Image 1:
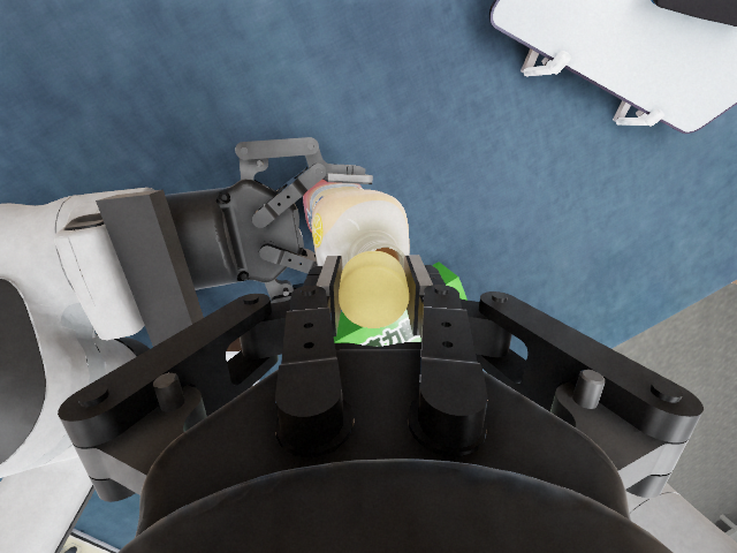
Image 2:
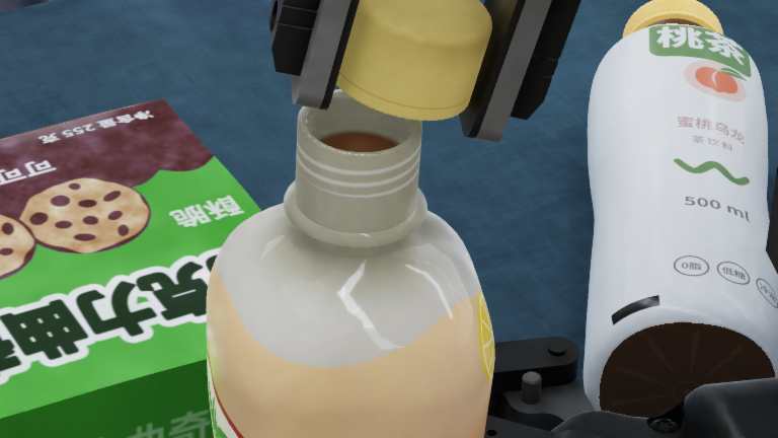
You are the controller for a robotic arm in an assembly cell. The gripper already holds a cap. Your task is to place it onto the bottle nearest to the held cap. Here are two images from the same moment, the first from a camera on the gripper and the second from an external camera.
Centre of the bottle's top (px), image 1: [383, 269]
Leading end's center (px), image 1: [373, 281]
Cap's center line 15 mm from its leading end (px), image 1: [373, 295]
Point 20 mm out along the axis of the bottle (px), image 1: [395, 285]
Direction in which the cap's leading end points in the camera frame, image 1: [0.00, -0.40, 0.92]
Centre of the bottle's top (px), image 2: [360, 120]
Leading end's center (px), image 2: [397, 80]
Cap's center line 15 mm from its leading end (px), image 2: [417, 17]
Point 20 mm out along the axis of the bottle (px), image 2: [364, 37]
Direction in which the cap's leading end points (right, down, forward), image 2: [-0.26, 0.82, 0.51]
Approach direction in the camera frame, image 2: [-0.05, 0.82, 0.57]
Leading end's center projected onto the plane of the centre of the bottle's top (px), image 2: [395, 115]
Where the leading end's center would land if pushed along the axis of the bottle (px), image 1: [369, 274]
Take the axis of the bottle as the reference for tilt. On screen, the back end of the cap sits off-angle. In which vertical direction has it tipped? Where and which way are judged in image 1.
Down
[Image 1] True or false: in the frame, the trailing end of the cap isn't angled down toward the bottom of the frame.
False
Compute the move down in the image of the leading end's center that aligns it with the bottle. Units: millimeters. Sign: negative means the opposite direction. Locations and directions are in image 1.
-2.0
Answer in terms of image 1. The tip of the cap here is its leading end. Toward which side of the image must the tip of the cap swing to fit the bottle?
Left
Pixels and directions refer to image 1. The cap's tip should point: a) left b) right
a
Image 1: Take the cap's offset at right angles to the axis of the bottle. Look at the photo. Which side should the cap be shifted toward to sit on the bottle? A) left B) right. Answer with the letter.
B
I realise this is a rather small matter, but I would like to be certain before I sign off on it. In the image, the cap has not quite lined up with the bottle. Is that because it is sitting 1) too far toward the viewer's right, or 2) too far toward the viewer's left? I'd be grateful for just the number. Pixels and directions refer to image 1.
2
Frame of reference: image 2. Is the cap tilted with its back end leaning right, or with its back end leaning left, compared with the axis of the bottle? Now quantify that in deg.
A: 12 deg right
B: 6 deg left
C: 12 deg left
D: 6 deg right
A
